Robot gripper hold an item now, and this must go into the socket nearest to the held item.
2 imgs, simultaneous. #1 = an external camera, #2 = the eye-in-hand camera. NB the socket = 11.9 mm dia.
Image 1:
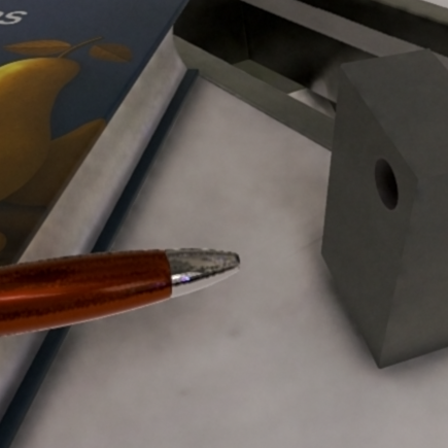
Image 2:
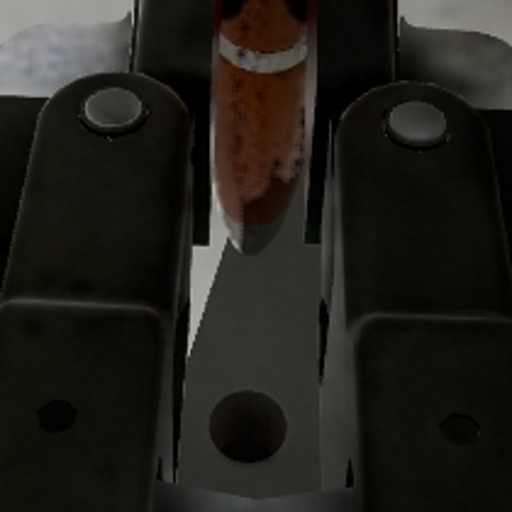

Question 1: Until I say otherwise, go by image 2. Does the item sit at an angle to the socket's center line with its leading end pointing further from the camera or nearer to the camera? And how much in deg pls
6° further
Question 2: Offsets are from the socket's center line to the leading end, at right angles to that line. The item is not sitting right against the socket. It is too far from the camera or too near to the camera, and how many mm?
Too far from the camera, by 10 mm.
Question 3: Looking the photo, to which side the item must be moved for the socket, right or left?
Right
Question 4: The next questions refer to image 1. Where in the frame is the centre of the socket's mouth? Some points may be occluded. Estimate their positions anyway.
(386, 184)
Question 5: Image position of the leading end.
(238, 261)
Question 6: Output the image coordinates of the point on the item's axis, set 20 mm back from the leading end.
(142, 277)
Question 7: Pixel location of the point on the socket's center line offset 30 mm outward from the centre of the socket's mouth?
(256, 214)
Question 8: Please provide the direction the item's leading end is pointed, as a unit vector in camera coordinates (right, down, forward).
[0.92, -0.10, 0.38]
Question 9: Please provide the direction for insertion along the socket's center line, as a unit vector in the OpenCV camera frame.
[0.93, -0.19, 0.33]
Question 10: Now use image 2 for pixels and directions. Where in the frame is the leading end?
(250, 244)
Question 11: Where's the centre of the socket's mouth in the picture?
(247, 426)
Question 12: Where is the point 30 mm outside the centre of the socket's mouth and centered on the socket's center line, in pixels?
(257, 325)
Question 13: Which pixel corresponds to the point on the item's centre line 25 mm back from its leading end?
(257, 154)
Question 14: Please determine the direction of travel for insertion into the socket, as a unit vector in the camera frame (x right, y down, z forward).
[-0.03, 0.64, 0.77]
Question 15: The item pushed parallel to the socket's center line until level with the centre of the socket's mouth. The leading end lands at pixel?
(240, 368)
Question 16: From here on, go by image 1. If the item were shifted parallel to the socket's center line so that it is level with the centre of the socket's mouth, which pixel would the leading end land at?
(387, 223)
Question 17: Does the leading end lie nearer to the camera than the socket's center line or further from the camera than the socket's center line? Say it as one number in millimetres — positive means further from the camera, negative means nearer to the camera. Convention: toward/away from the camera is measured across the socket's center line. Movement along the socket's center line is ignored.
5
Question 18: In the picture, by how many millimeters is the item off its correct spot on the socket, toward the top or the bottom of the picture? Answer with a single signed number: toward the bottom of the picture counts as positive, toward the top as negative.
+9 mm
